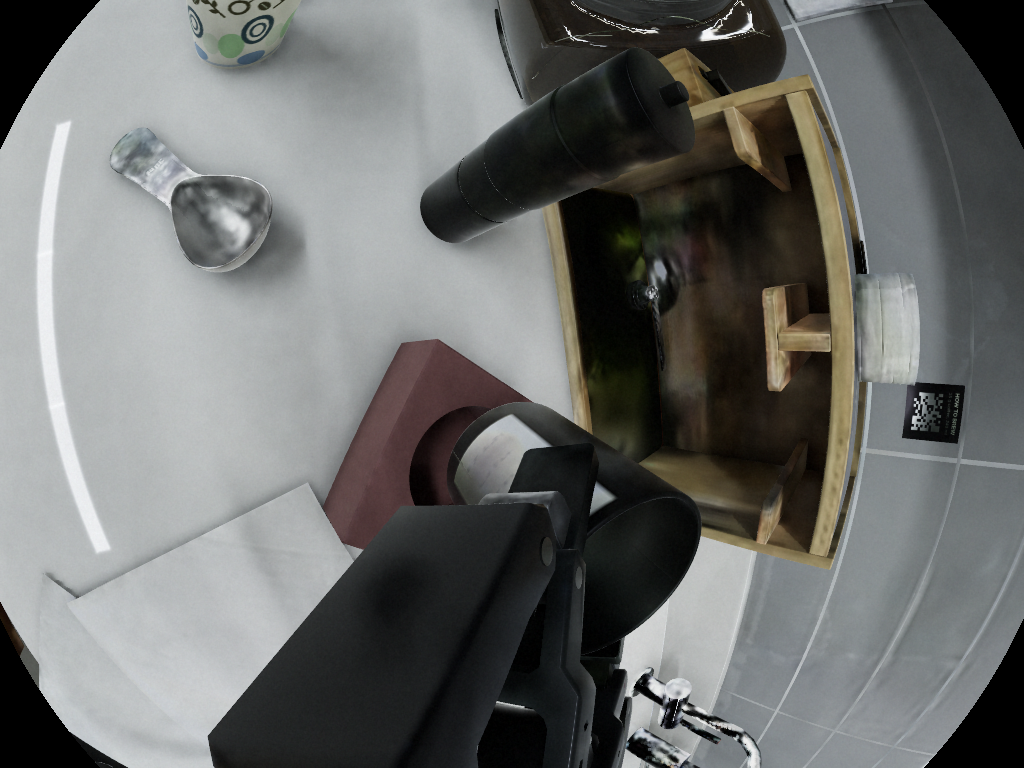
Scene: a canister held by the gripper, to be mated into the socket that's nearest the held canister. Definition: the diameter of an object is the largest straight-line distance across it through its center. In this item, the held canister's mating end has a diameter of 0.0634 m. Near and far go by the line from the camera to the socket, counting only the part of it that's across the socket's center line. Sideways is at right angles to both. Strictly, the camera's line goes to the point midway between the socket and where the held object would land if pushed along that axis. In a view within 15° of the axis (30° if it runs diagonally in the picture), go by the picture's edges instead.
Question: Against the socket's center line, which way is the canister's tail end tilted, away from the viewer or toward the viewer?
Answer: toward
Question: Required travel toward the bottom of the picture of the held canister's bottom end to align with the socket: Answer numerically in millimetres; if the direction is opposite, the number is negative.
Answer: 10.2
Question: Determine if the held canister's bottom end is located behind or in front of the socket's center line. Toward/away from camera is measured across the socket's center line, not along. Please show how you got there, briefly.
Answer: Leading end at (512, 465), socket at (471, 472)
Gap along the axis ≈ 21.4 mm
Pushed straight in, it lands at (486, 456)
Its miss has a component of 7.8 px away from the viewer
Scale that way ≈ 1.66 px/mm
Offset = 7.8 / 1.66 = 4.7 mm
Answer: behind
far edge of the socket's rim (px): (517, 490)
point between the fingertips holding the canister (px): (588, 515)
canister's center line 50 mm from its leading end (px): (568, 527)
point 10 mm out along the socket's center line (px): (482, 477)
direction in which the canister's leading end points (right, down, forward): [-0.40, -0.27, 0.88]
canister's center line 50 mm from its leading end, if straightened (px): (595, 494)
